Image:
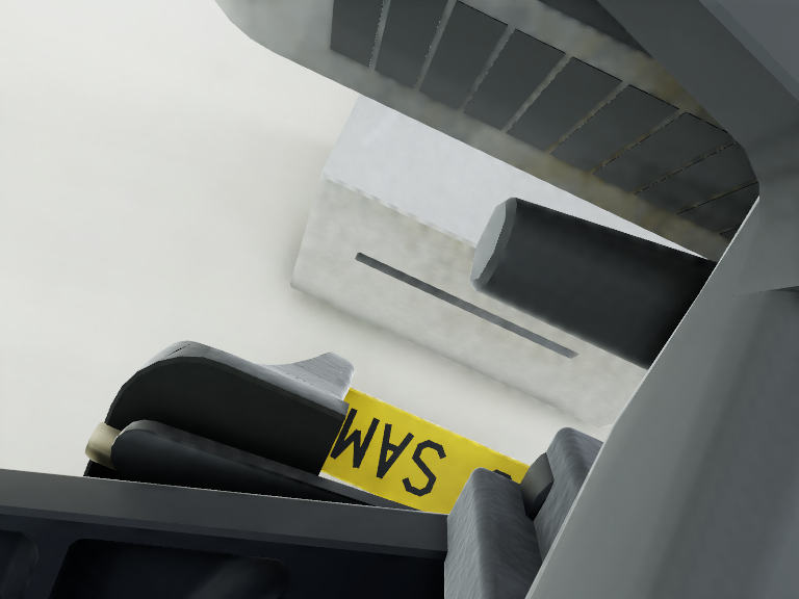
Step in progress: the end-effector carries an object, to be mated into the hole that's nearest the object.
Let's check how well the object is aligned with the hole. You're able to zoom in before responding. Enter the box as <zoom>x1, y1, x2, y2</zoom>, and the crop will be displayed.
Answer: <zoom>250, 129, 720, 599</zoom>
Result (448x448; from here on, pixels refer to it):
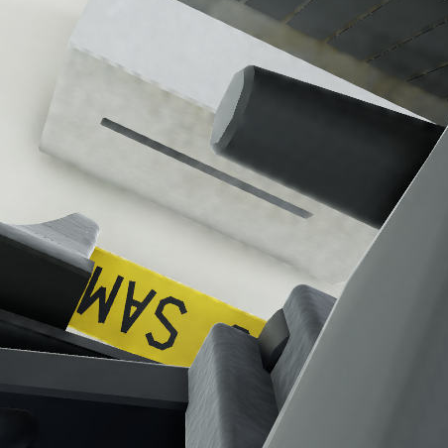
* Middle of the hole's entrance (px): [207, 169]
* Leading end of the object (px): [197, 290]
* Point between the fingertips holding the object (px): [191, 303]
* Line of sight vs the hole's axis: 69 deg
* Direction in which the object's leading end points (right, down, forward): [0.40, -0.91, 0.05]
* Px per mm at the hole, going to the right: 4.6
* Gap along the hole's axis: 26 mm
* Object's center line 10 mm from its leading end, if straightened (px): [180, 336]
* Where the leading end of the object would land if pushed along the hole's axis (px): [239, 180]
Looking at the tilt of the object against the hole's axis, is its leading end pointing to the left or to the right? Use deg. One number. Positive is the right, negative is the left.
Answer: 2
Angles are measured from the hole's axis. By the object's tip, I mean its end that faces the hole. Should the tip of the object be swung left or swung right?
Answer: It should be swung left.
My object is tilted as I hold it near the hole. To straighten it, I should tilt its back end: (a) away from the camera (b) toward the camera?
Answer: b
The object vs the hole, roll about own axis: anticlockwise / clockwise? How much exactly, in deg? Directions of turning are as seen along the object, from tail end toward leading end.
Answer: Anticlockwise, 1 deg
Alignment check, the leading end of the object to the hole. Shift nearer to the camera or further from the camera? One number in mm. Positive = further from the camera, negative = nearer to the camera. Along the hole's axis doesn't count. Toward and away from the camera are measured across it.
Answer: 1
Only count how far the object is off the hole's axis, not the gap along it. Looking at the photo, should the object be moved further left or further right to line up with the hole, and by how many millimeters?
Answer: Further left, 7 mm
